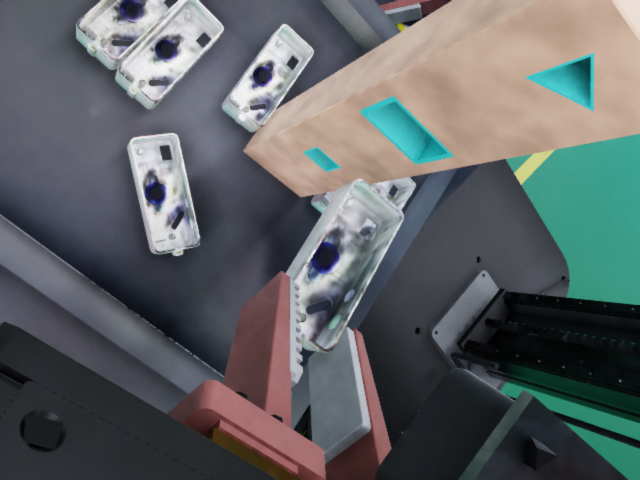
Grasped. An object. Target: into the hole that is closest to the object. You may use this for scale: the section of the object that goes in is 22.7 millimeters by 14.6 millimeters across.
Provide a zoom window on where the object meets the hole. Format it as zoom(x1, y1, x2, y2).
zoom(250, 50, 570, 370)
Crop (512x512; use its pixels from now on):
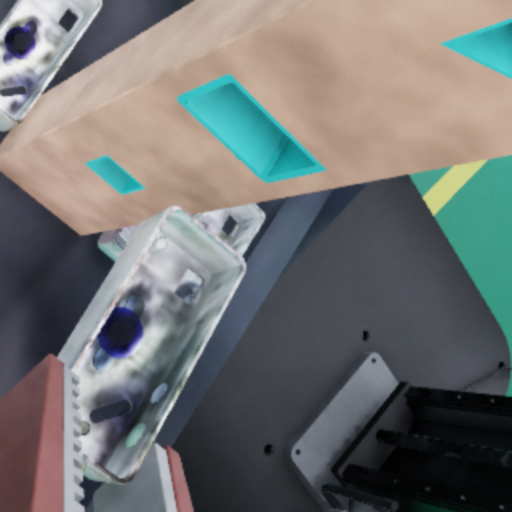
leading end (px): (198, 235)
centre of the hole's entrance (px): (249, 133)
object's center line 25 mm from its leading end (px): (145, 326)
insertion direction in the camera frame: [0.50, -0.82, 0.26]
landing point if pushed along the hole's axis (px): (240, 165)
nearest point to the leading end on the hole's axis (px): (204, 208)
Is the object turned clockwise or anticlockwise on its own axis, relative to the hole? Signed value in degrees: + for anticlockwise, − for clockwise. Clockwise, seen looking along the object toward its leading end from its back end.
7
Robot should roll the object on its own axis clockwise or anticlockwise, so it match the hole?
clockwise
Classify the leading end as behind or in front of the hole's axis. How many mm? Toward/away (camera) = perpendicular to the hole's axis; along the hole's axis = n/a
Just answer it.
14.1 mm behind
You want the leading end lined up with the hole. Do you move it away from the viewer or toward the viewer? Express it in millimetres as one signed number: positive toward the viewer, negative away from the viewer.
14.1
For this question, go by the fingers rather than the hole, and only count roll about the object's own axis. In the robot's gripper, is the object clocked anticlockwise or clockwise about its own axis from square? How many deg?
7° anticlockwise
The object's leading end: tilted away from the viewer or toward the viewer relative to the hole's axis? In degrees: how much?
5° away
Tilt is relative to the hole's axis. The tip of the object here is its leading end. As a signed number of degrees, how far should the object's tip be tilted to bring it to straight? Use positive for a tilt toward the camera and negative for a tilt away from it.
+5°
